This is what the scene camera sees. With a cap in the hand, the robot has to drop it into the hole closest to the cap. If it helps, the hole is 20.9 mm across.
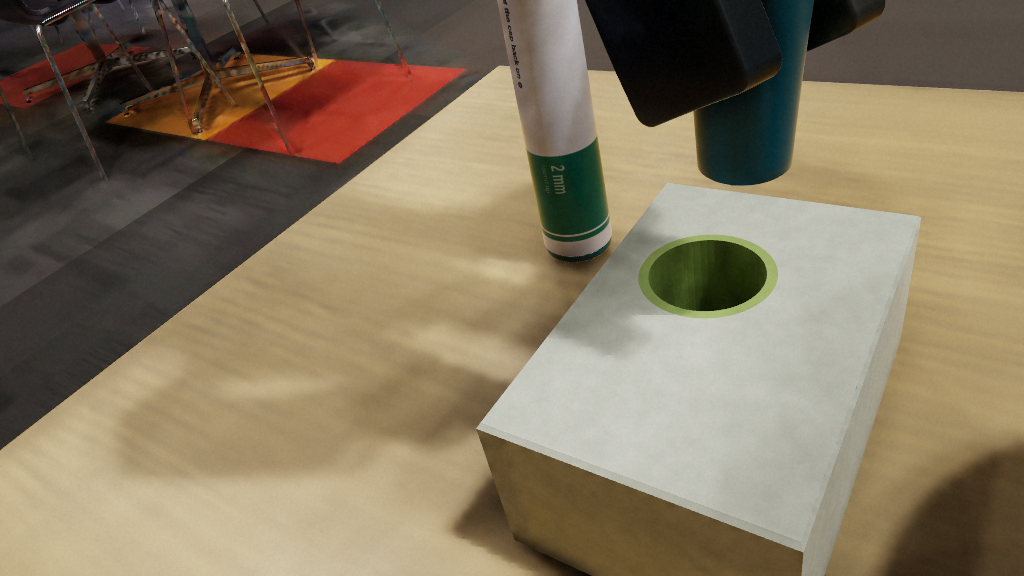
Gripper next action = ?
Move the cap 6.4 mm left and 5.1 mm away from the camera. Then slide it straight in.
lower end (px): (743, 163)
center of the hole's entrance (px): (706, 273)
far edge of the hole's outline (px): (706, 240)
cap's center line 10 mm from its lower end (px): (745, 103)
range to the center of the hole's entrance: 13.7 cm
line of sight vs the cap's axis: 60°
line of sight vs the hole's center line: 52°
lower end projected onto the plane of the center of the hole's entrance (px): (744, 290)
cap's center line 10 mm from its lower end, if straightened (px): (743, 103)
